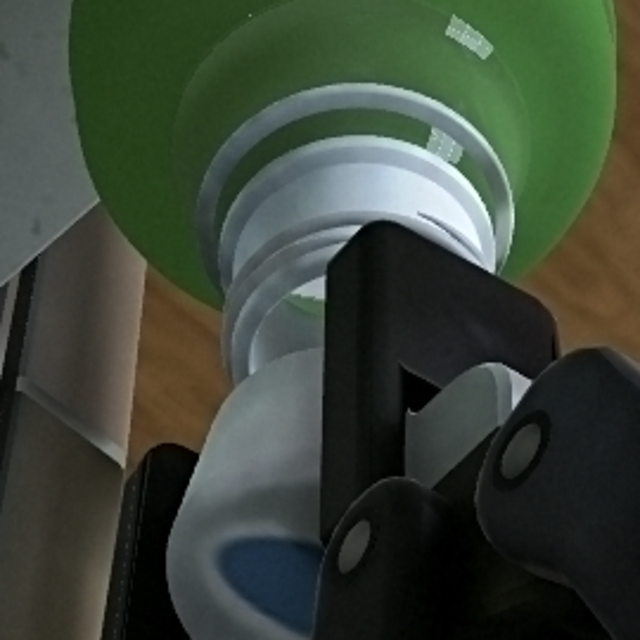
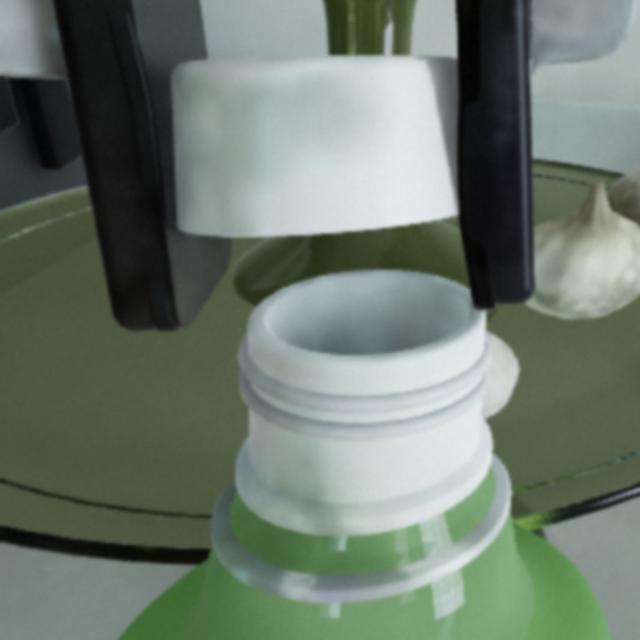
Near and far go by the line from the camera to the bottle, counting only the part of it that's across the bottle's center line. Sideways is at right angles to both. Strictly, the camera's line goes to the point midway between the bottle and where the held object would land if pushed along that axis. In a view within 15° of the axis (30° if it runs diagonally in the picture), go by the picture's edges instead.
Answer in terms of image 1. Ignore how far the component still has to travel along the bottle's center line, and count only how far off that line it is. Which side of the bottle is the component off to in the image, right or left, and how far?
Left, 1 mm

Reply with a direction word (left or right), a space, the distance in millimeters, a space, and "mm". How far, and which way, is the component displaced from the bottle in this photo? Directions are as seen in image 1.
left 1 mm

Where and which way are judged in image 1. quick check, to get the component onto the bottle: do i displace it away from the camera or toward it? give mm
toward the camera, 4 mm

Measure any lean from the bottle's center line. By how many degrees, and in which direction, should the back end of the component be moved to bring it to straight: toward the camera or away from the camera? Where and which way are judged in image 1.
4°, away from the camera

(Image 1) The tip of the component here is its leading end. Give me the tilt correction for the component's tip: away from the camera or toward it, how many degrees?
Toward the camera, 4°

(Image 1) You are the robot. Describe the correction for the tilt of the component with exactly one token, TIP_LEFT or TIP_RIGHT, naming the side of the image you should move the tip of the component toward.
TIP_LEFT

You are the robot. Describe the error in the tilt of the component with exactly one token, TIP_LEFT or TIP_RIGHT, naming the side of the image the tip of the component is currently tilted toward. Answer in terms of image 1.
TIP_RIGHT

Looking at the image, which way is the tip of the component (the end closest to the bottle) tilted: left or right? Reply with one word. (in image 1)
right
